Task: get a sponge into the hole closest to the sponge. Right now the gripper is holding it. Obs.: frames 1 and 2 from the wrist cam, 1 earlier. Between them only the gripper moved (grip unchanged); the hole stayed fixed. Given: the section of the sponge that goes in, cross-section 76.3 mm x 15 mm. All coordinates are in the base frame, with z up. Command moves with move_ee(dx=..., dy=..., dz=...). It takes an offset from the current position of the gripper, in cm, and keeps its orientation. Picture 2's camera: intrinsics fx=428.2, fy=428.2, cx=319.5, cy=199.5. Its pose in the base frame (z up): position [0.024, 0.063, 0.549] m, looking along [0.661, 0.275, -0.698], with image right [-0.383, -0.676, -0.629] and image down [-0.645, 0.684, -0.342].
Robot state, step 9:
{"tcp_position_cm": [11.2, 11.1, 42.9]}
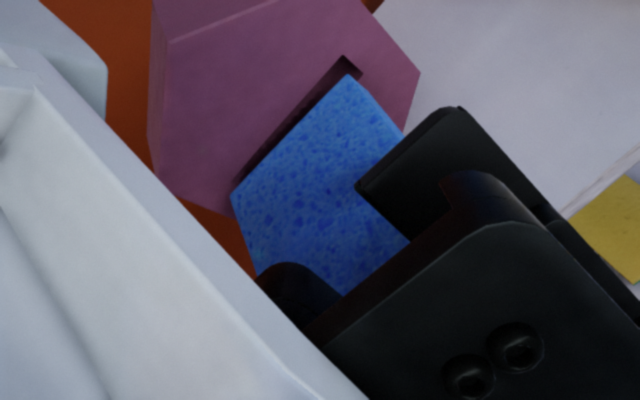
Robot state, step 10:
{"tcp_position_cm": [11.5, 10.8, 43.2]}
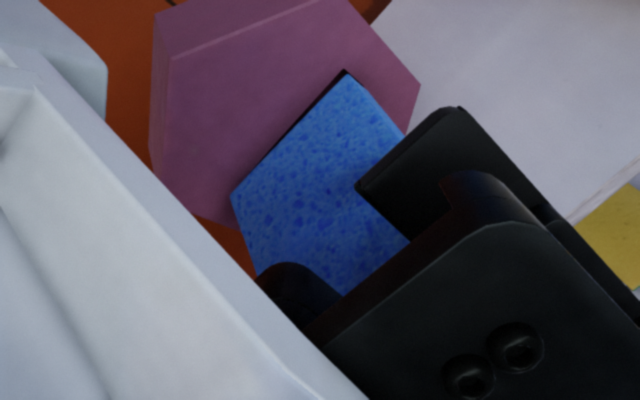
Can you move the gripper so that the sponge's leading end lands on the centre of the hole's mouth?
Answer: move_ee(dx=0.7, dy=0.0, dz=-0.5)
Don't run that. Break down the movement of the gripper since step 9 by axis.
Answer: [0.3, -0.3, 0.3]
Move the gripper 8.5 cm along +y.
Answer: move_ee(dx=0.0, dy=8.5, dz=0.0)
